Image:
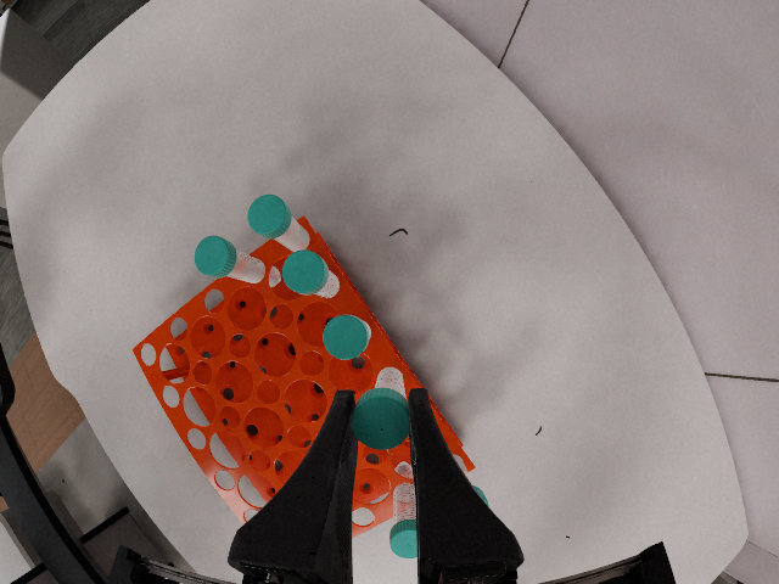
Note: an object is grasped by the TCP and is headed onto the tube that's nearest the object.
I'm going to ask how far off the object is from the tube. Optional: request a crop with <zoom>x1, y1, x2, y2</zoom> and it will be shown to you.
<zoom>320, 340, 450, 470</zoom>
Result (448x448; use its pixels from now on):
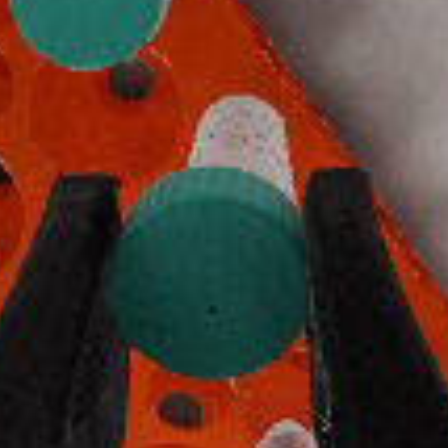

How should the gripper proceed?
Swing the object's rear end 6° up in the image, pivoting on its leading end. Shift the object 2.1 mm right and 4.0 mm down in the image. Then slide it straight on.
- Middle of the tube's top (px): [236, 221]
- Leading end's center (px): [214, 256]
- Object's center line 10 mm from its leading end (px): [210, 290]
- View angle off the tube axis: 14°
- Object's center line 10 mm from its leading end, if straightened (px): [212, 281]
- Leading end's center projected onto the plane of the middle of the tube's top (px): [221, 193]
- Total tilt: 6°
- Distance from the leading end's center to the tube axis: 4.5 mm
